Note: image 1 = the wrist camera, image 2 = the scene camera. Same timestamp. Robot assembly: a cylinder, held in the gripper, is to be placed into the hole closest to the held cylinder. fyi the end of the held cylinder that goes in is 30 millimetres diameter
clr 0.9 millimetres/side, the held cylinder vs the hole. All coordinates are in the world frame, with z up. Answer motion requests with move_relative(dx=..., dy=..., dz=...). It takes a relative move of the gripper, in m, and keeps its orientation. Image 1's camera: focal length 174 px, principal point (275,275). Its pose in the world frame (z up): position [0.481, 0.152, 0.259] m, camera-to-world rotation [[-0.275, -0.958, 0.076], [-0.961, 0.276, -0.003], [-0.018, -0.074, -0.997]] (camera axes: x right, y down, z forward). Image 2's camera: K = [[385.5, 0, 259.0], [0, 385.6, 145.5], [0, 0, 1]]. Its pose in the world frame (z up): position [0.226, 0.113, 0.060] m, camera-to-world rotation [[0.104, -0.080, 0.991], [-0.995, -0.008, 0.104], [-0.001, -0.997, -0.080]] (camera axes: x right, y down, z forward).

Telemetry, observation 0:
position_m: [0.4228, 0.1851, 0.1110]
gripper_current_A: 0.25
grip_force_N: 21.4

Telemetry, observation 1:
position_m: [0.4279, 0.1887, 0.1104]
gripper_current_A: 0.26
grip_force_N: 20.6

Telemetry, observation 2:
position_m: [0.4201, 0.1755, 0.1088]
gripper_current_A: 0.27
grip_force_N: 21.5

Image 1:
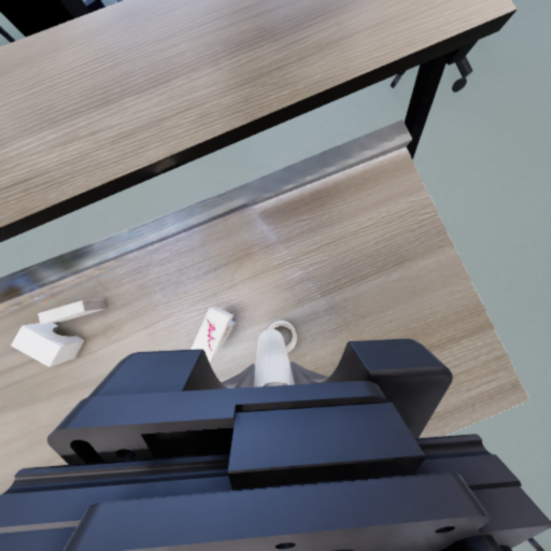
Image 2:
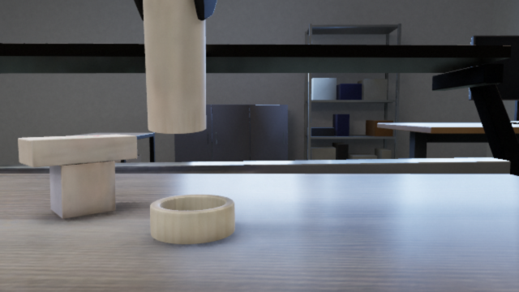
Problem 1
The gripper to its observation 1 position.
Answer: move_relative(dx=0.0078, dy=0.0132, dz=0.0016)
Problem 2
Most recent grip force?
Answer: 21.5 N
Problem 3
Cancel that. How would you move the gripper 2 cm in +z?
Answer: move_relative(dx=0.0000, dy=0.0000, dz=0.0200)
